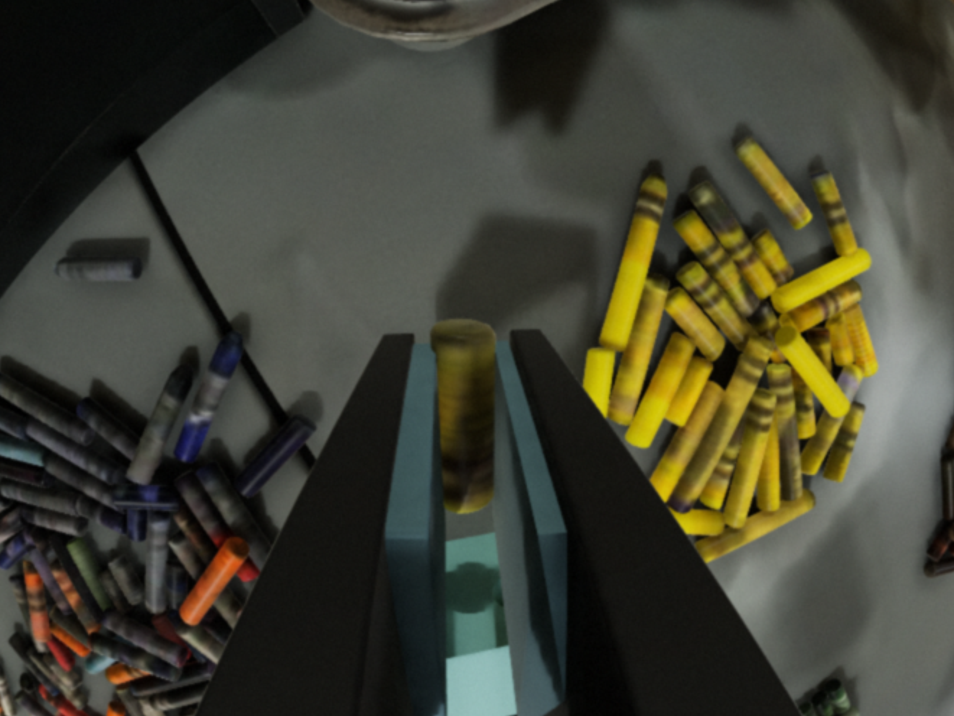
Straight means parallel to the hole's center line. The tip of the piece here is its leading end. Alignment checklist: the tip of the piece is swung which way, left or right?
left
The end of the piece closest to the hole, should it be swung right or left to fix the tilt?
It should be swung right.
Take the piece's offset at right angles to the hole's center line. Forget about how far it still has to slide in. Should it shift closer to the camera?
No
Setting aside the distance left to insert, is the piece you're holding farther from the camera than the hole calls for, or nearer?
Nearer
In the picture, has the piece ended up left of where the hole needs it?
Yes
